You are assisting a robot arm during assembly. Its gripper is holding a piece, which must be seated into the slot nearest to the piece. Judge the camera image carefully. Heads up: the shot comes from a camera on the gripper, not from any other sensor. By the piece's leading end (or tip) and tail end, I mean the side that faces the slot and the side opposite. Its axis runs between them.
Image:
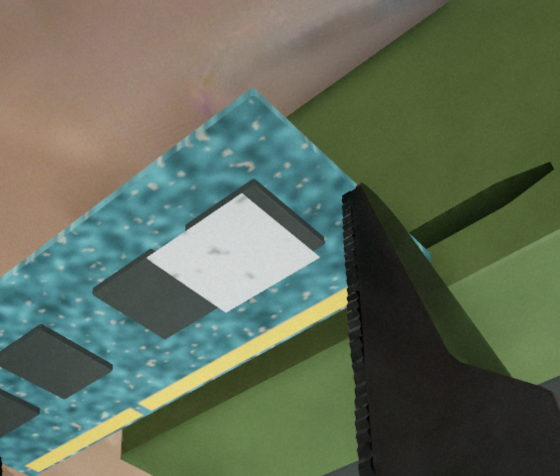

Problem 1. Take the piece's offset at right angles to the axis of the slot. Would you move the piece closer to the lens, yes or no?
No

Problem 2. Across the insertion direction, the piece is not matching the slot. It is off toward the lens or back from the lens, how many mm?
Toward the lens, 13 mm.

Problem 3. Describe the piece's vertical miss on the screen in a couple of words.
Too far down

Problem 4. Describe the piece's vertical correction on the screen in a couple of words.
Move it up

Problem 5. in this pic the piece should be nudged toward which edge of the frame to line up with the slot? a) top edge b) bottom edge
a
